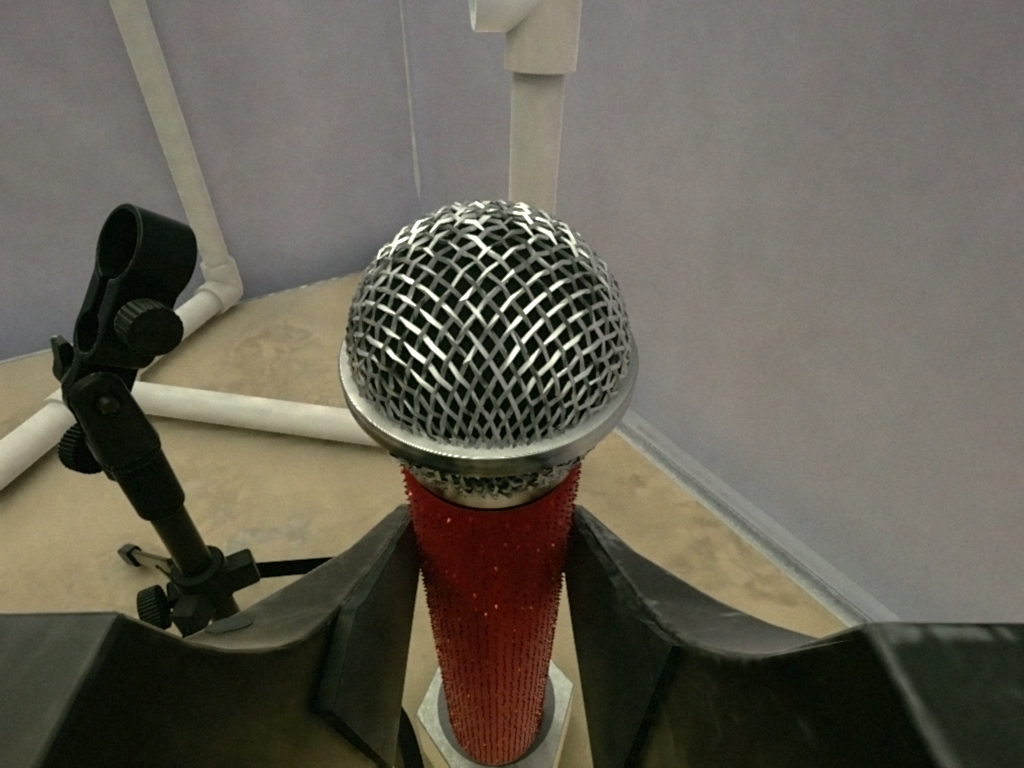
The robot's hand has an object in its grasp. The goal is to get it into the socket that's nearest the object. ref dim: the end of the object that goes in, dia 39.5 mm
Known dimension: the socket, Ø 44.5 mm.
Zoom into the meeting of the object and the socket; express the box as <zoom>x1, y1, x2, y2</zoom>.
<zoom>280, 418, 630, 768</zoom>
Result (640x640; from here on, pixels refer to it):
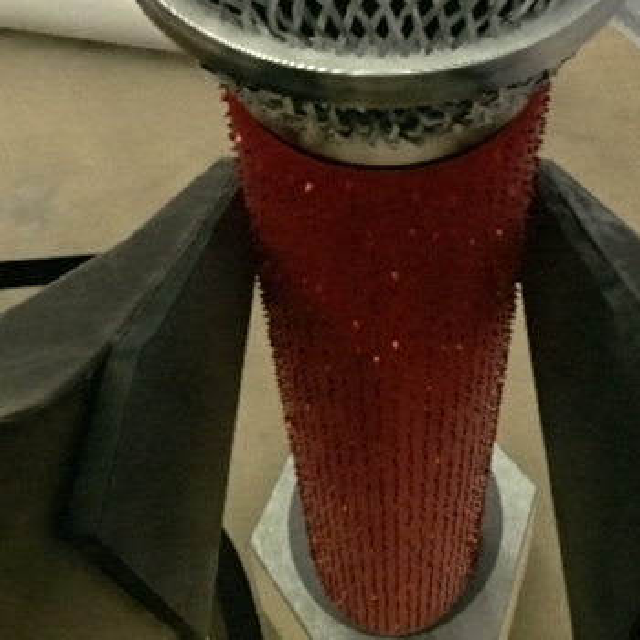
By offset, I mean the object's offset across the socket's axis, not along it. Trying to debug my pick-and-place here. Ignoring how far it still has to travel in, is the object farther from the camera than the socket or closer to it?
Closer
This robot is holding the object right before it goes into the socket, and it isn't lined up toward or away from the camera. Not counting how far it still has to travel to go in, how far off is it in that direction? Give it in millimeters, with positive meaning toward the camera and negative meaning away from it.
+7.6 mm
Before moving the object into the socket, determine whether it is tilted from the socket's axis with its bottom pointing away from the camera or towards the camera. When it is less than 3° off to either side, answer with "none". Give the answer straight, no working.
away
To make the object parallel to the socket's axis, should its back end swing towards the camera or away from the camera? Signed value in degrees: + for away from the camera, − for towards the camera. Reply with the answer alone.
6
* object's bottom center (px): (394, 541)
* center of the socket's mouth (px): (395, 514)
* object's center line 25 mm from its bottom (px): (393, 506)
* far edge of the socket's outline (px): (392, 425)
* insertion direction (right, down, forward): [0.00, 0.80, 0.60]
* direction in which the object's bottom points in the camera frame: [-0.02, 0.73, 0.69]
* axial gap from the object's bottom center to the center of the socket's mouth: 3.3 mm
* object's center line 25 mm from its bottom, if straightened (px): (392, 492)
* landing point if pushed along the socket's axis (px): (394, 547)
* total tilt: 6°
